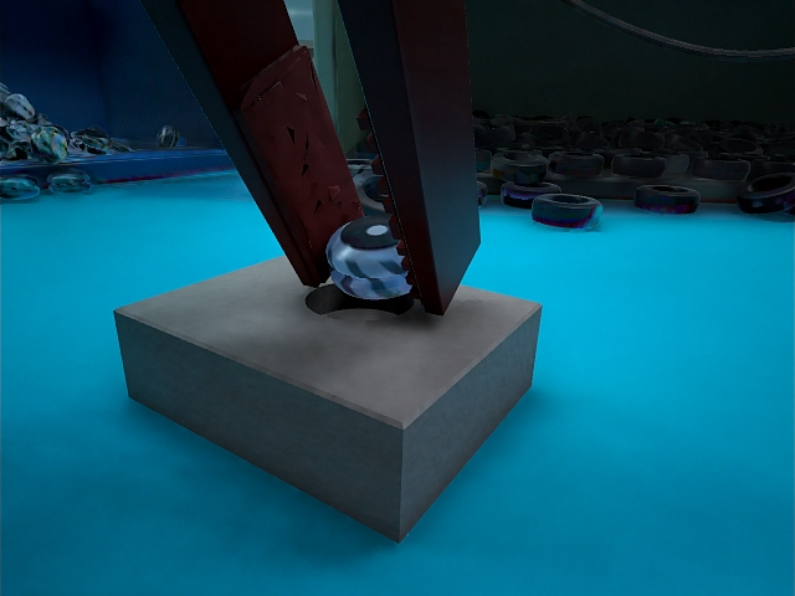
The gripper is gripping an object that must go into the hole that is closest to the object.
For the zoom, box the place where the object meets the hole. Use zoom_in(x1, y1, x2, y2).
zoom_in(290, 130, 590, 430)
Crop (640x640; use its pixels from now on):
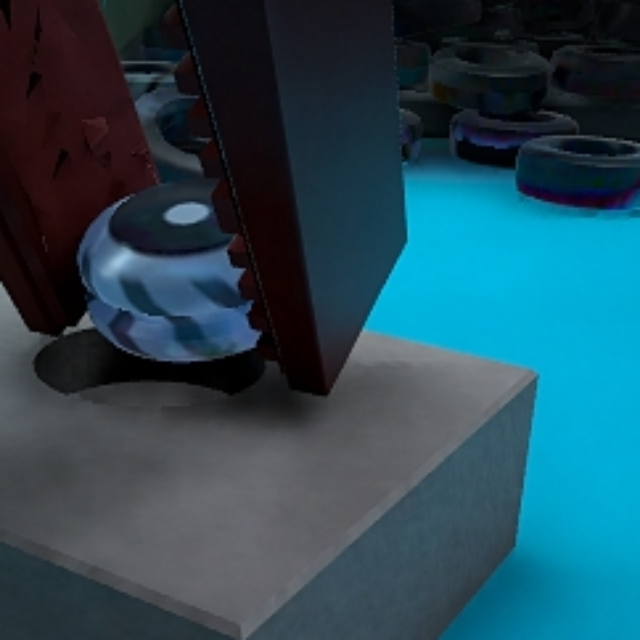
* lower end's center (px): (201, 316)
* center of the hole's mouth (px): (150, 360)
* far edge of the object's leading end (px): (197, 268)
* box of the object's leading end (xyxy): [106, 267, 296, 373]
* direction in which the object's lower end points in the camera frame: [0.10, 0.82, 0.57]
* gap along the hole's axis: 4.3 mm
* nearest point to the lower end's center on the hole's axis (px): (150, 321)
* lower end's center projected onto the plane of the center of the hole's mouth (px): (200, 355)
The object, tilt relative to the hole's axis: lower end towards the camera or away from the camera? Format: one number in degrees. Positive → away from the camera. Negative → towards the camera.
13
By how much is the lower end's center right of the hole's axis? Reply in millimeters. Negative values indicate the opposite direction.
5.2
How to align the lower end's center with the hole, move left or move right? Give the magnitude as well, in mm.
5.2 mm left
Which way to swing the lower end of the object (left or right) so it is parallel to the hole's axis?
left
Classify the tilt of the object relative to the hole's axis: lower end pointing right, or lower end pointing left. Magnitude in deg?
8° right
